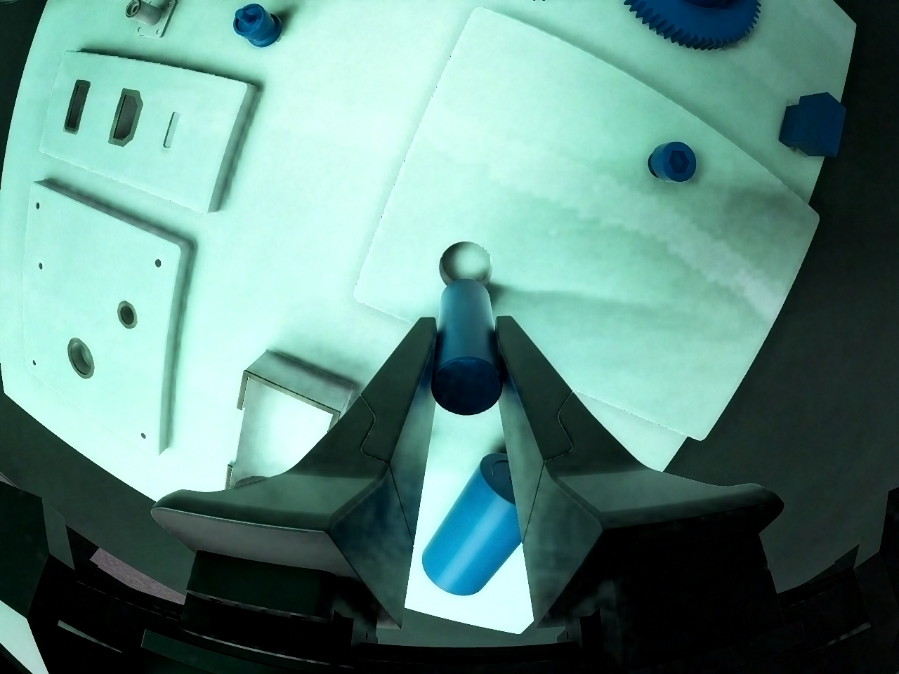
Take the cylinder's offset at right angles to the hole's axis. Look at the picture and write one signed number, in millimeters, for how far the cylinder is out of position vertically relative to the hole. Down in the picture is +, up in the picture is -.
+10.5 mm
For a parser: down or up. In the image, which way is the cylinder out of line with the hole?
down
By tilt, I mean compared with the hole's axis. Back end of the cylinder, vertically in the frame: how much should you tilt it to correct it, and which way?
8°, up
